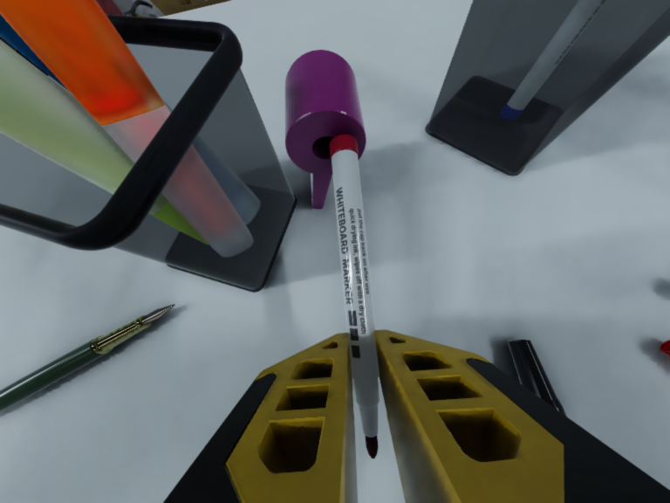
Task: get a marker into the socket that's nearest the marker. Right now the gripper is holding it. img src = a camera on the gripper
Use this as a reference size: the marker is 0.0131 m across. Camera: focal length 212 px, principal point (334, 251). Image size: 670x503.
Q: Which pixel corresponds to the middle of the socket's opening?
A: (326, 148)
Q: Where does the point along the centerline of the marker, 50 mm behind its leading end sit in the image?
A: (353, 247)
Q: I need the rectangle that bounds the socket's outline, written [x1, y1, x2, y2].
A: [312, 136, 340, 159]
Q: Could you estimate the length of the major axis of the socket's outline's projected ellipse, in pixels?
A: 29 px
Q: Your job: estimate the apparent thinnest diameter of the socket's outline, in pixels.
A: 23 px
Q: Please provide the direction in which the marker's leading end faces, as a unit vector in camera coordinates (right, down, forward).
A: [-0.08, -0.98, 0.15]
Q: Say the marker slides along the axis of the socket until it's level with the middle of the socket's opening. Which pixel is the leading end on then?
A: (342, 140)
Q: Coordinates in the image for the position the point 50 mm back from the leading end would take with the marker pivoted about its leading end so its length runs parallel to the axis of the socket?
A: (355, 241)
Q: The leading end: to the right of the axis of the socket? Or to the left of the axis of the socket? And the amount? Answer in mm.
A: right, 8.3 mm
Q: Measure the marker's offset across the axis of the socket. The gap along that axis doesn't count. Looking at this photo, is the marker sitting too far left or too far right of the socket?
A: It's sitting too far right.
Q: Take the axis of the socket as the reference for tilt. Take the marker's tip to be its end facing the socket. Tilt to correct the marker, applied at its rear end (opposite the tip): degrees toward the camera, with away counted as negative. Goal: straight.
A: 11°
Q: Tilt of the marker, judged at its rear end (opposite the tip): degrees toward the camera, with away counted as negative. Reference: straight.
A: -11°
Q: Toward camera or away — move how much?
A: 3.5 mm away from the camera.
